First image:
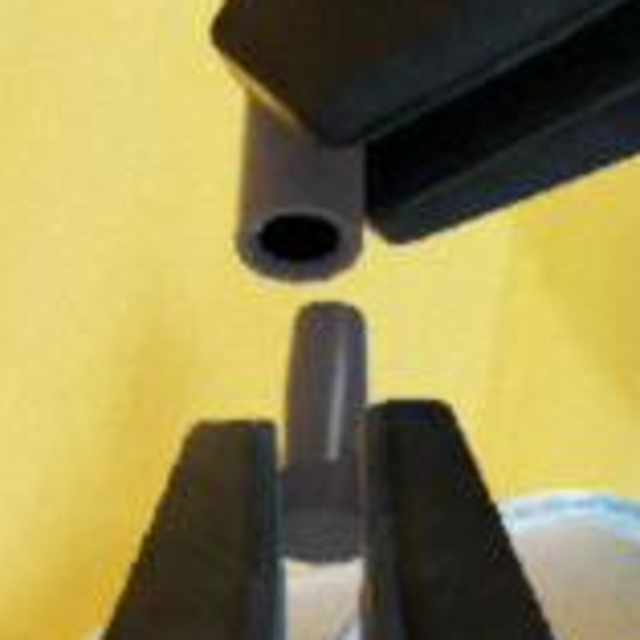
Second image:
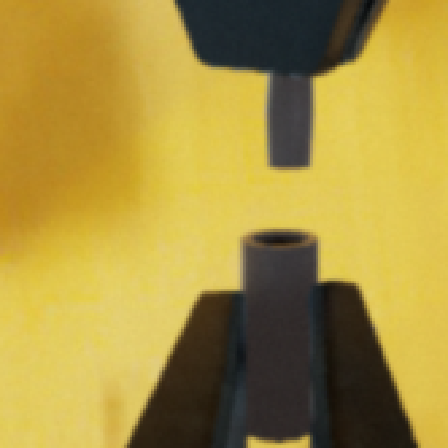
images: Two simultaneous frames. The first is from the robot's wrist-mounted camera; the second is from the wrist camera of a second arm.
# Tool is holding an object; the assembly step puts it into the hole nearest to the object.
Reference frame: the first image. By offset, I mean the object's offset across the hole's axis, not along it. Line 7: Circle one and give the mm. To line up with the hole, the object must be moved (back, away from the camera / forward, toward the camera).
Back, away from the camera, 2.2 mm
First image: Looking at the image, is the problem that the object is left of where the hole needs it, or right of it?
It's right of it.
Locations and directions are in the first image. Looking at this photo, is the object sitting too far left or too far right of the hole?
It's sitting too far right.
